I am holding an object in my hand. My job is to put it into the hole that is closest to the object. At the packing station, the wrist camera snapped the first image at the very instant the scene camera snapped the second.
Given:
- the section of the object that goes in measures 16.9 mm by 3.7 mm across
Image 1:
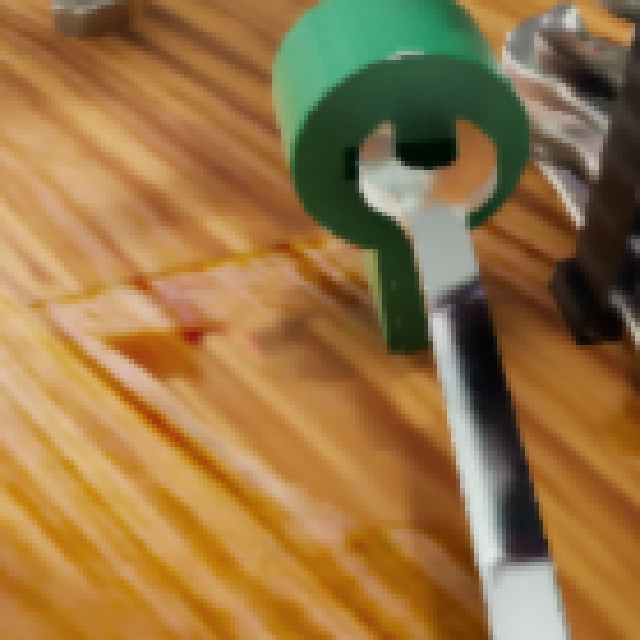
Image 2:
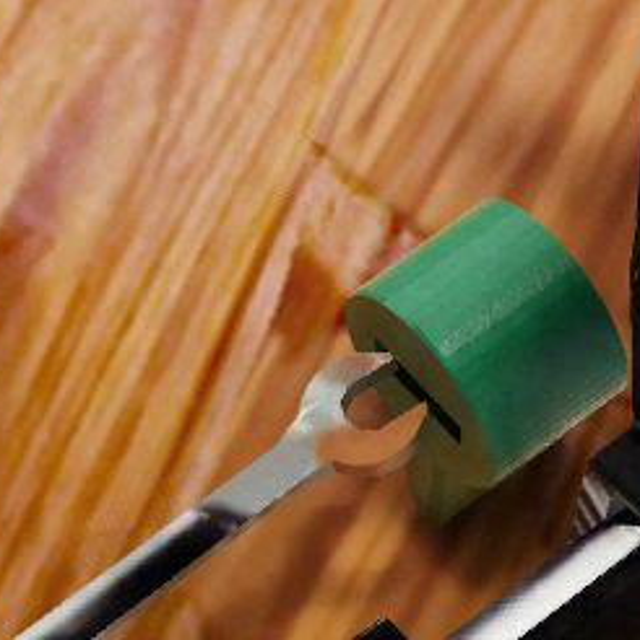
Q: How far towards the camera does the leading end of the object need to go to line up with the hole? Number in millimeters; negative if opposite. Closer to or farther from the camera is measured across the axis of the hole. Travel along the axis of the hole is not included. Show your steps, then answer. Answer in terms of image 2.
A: Image 2: leading end at (411, 381), hole at (418, 391)
Image 1: leading end at (420, 129), hole at (413, 157)
Let g be the gap along the axis, d the offset away from image 2's camera, and s the offset downward in image 2
s ≈ -1.6 mm
In image 2 it looks -0.1 mm out along the axis: 0.95 g + 0.3 d = -0.1
In image 1 it looks 2.2 mm across the axis (right is positive): -0.67 d + 0.74 s = 2.2
Solving: g = 1.5 mm, d = -5.1 mm
So: -5.1
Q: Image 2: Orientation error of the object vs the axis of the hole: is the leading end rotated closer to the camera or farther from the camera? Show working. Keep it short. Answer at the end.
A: If it were straight, the object would be seen about 72° from end-on
It's seen about 82° from end-on
Its back end leans 82 - 72 = 10° farther from the camera, so its leading end points closer to the camera
So: closer
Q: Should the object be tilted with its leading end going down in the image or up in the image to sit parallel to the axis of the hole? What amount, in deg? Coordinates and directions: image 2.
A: 0°
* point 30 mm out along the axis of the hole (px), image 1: (463, 291)
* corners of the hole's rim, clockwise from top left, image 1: (343, 148), (482, 136), (480, 167), (344, 180)
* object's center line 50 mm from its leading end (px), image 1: (483, 431)
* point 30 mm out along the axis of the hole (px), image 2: (244, 516)
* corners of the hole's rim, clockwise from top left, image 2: (374, 337), (461, 427), (461, 446), (375, 355)
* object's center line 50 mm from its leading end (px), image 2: (110, 599)
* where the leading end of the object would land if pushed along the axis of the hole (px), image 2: (420, 375)
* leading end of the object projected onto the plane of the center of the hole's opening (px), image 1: (418, 123)
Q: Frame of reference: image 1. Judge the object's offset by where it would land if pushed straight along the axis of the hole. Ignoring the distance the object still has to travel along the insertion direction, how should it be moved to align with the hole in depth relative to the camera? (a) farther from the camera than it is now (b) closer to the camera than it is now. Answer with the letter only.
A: a
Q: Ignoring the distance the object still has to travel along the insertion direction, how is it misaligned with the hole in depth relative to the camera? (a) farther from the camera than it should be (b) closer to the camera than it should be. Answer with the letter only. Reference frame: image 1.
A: b
